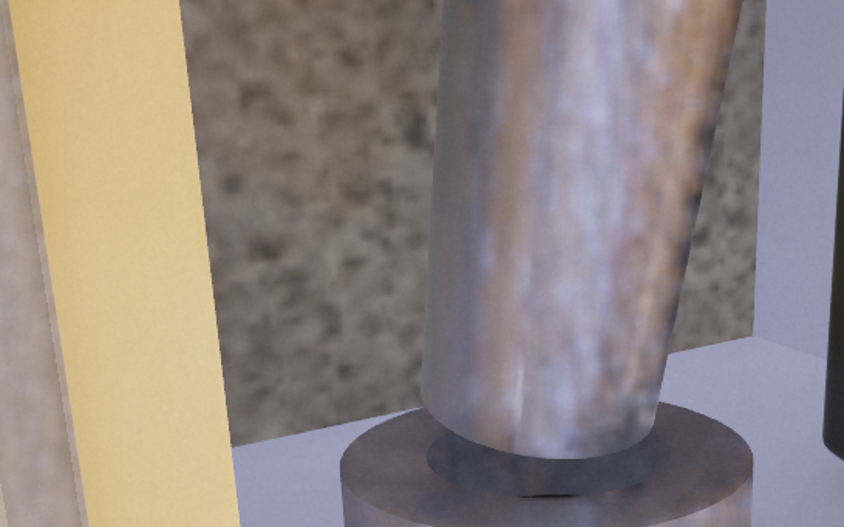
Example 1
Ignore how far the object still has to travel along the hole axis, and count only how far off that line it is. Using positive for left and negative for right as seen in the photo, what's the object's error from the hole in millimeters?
+3.0 mm
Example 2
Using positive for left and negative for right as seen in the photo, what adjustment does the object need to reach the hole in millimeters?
-3.0 mm
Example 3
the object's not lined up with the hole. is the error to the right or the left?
to the left
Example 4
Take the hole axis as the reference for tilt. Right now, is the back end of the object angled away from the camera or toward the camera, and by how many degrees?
Toward the camera, 8.0 degrees
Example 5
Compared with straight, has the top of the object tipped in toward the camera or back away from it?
It has tipped 8.0 degrees in toward the camera.
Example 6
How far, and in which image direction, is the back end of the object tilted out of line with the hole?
8.0° to the right
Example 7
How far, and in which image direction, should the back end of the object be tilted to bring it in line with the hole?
8.0° to the left
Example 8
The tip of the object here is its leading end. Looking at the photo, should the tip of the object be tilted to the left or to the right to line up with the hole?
To the right.
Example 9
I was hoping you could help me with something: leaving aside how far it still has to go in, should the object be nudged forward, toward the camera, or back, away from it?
forward
